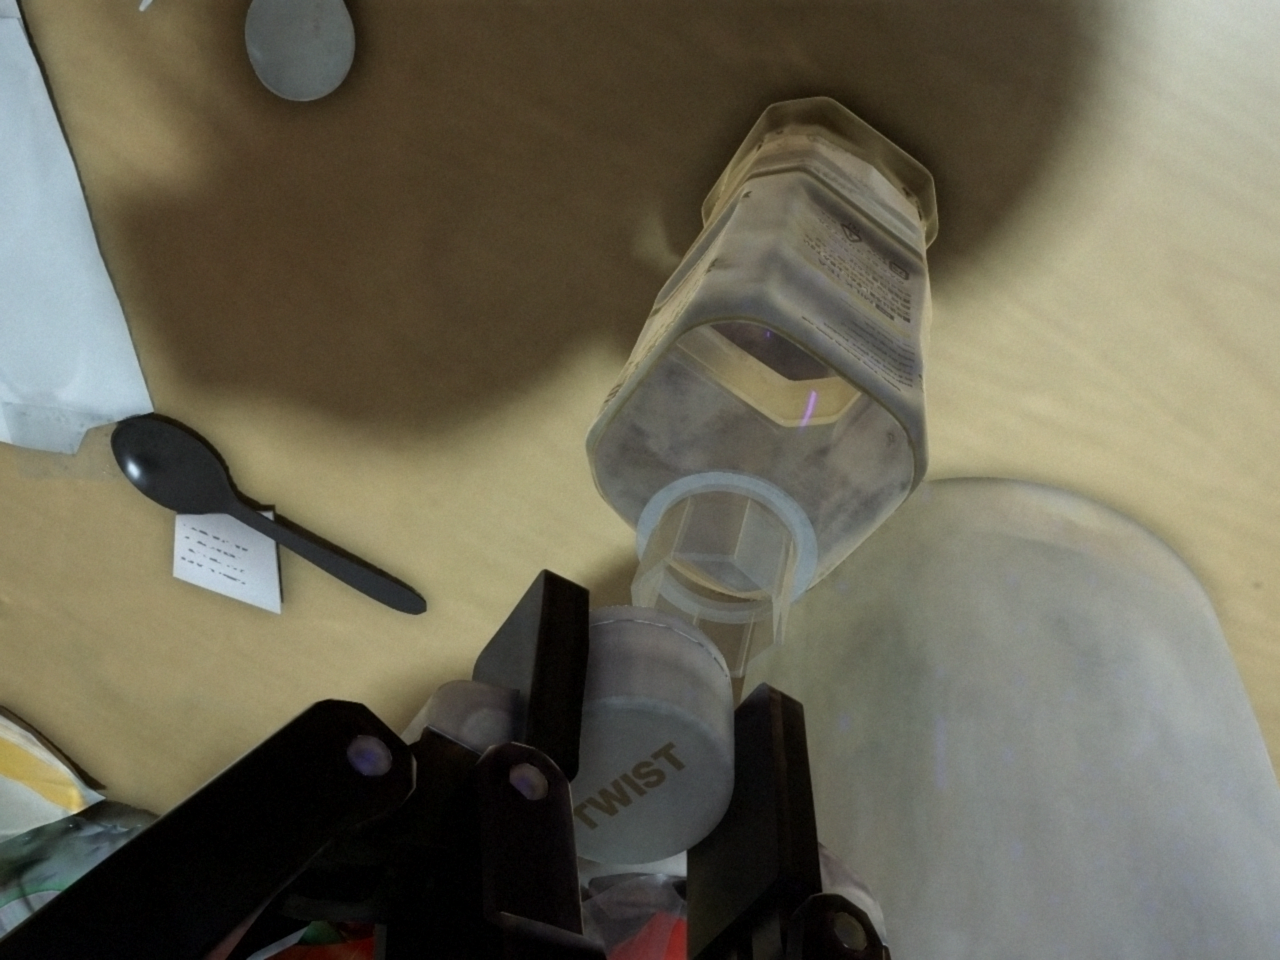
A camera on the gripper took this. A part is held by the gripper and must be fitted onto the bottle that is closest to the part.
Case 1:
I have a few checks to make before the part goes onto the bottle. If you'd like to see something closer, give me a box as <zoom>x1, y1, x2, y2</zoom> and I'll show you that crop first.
<zoom>460, 450, 950, 940</zoom>
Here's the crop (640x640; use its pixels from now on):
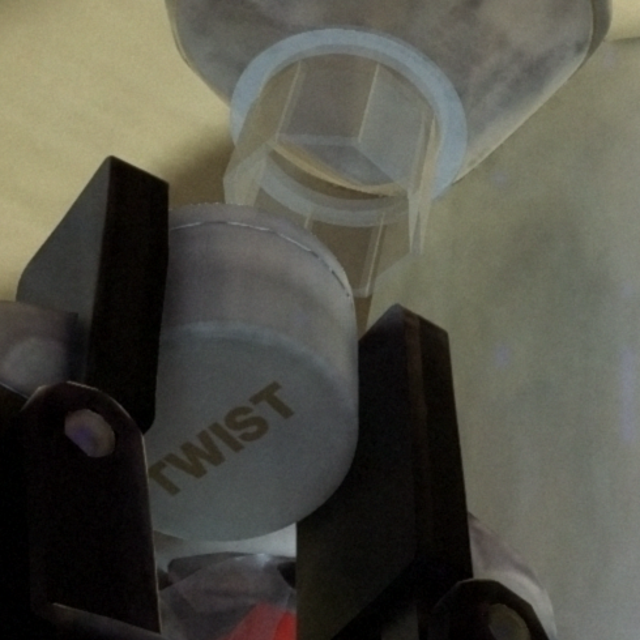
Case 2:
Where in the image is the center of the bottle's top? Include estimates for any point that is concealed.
(321, 217)
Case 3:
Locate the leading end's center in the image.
(216, 318)
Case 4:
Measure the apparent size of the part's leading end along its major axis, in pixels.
276 px
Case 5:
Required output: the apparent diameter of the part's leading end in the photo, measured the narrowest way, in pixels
220 px
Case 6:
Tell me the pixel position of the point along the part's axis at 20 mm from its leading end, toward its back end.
(218, 433)
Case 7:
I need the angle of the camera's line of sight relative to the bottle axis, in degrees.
38 degrees
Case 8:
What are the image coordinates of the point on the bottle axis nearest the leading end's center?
(289, 333)
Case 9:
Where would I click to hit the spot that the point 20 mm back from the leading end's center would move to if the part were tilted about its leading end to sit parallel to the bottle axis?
(175, 439)
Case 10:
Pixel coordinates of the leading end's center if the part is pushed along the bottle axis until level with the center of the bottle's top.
(254, 204)
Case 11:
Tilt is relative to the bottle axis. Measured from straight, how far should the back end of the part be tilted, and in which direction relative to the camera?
6°, away from the camera
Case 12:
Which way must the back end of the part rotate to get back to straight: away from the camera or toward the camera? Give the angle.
Away from the camera, 6°
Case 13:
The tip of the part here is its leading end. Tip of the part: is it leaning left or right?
Left.
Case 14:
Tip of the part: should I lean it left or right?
Right.
